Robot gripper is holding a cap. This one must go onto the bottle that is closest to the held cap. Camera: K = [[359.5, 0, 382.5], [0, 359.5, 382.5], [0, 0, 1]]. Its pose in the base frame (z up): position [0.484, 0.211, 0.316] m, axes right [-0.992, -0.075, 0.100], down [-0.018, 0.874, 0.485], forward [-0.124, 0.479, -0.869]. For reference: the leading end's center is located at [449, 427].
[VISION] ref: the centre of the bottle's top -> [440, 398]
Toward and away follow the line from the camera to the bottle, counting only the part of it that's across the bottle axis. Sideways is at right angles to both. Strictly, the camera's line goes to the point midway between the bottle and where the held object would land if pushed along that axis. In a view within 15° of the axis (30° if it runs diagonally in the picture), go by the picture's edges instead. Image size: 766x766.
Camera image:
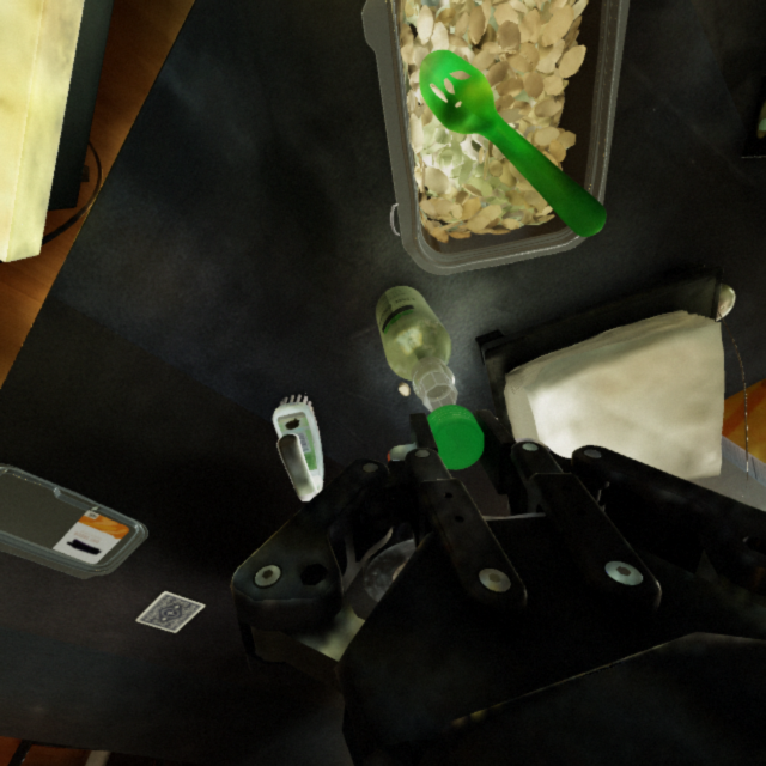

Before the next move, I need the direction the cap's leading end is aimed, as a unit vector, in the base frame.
[-0.10, 0.19, -0.98]

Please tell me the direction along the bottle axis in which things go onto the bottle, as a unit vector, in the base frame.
[0.00, 0.00, -1.00]

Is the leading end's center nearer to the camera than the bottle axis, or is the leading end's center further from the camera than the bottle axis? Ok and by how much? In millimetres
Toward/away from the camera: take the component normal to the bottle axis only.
Nearer, 4.3 mm

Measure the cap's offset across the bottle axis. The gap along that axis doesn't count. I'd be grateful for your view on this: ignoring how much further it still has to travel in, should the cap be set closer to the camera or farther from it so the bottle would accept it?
farther

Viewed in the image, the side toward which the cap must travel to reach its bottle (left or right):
Right

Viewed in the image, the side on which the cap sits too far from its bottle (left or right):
Left

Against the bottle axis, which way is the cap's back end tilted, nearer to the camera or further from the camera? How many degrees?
Nearer, 12°

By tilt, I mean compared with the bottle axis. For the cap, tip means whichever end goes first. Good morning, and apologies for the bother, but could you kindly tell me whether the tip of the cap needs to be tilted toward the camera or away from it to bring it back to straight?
Toward

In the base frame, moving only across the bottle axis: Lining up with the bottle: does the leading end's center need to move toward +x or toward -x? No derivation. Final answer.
-x
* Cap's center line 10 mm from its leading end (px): [453, 437]
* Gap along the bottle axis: 31.7 mm
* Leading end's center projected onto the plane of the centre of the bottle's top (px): [434, 394]
